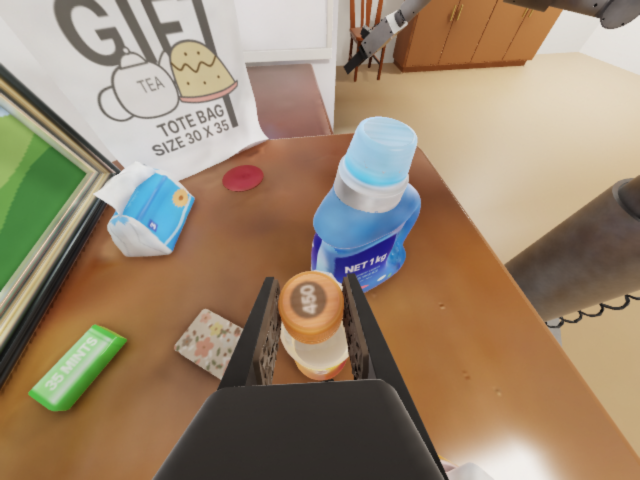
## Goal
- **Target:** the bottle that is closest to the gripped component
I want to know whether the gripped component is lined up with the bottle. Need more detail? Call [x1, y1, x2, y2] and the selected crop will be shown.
[220, 220, 390, 390]
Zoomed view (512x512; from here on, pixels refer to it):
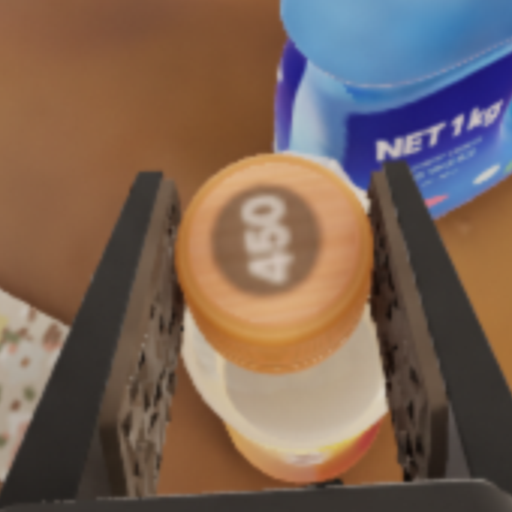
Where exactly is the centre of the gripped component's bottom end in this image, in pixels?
(278, 277)
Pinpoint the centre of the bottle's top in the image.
(297, 210)
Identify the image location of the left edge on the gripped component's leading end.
(188, 285)
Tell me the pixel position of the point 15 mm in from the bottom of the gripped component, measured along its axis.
(274, 246)
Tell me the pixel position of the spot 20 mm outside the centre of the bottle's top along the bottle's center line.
(295, 163)
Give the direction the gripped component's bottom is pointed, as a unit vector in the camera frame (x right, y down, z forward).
[0.01, 0.59, 0.80]
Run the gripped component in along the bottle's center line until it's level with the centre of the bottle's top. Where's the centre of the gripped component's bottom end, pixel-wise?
(279, 285)
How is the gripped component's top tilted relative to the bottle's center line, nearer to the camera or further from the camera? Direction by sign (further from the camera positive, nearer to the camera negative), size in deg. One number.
1
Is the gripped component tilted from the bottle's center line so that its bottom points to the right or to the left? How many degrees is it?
0 degrees
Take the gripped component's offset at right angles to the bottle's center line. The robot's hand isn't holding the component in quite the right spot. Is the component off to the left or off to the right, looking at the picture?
It's off to the left.
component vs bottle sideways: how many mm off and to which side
4.3 mm, left
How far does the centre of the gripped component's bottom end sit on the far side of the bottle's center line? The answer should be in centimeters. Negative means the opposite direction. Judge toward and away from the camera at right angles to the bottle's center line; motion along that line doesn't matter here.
-1.41
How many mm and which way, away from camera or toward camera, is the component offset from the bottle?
14.1 mm toward the camera.
